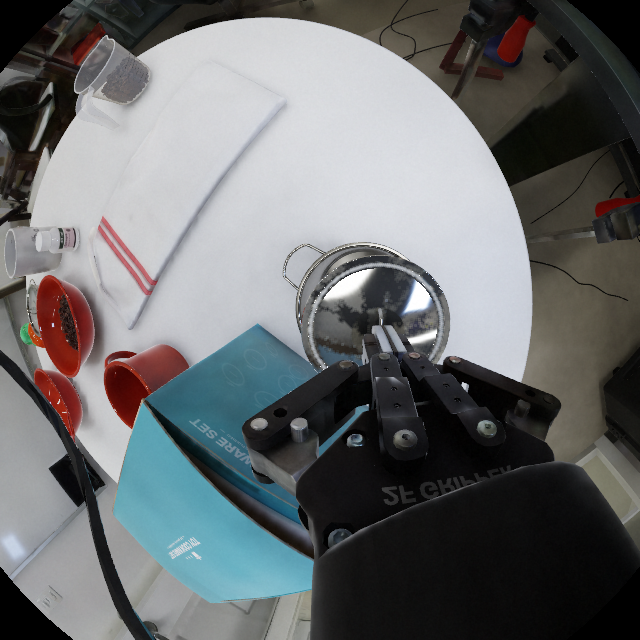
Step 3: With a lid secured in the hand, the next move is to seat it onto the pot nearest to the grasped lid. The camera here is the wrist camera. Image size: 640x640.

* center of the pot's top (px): [362, 312]
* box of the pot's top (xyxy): [295, 241, 431, 375]
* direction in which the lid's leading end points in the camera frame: [0.06, -0.33, 0.94]
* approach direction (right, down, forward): [0.18, -0.24, 0.95]
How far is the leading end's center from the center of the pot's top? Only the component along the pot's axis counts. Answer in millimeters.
Hard to tell from nearly end-on: probably 9 to 29 mm. A side view would help.
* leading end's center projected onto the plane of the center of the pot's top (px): [377, 325]
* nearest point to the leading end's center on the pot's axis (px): [362, 316]
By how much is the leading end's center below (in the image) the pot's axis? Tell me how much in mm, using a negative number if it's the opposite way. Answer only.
9.3
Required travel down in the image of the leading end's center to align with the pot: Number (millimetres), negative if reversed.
-9.3
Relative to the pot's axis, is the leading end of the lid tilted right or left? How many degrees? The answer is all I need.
6° left
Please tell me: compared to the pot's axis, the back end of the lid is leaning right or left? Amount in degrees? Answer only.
6° right
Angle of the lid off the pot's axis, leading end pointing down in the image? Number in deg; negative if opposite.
-5
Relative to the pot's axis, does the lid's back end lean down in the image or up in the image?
down
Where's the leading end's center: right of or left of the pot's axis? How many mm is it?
10.4 mm right
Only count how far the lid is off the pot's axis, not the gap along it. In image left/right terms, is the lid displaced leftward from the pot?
No
